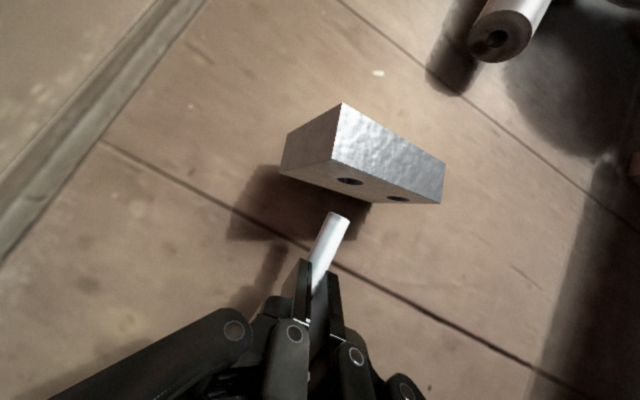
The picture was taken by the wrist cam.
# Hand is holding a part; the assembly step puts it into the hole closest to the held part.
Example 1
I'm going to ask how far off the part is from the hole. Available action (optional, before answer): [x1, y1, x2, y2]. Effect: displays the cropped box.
[240, 150, 410, 320]
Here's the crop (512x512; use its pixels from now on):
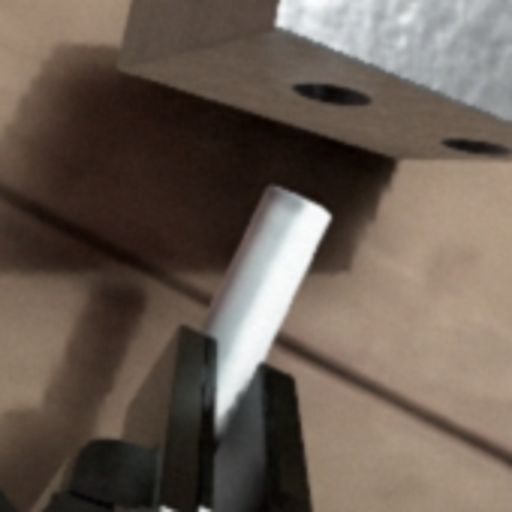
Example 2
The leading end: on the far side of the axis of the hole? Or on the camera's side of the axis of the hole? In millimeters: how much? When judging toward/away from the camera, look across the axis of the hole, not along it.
Can't tell exactly from this view: probably between 4.0 mm to the camera's side and 6.0 mm to the far side. I'd look again from closer, or from another side.
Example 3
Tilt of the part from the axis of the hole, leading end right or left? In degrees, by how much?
right, 15°
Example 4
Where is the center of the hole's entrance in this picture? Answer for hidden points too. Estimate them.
(331, 95)
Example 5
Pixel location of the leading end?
(300, 199)
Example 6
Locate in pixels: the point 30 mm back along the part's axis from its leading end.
(225, 357)
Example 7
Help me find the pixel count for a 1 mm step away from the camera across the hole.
1.3
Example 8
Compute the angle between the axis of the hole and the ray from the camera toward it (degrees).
77°
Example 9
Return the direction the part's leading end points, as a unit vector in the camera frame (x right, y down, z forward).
[0.44, -0.89, 0.11]
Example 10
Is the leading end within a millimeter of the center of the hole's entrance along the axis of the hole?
no
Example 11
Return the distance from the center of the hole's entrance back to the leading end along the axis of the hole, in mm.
18.5 mm
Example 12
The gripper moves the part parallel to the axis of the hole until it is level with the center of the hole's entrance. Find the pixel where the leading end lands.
(319, 98)
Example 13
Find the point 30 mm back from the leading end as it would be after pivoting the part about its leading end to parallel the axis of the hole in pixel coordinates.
(267, 372)
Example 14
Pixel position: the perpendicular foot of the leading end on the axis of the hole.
(312, 200)
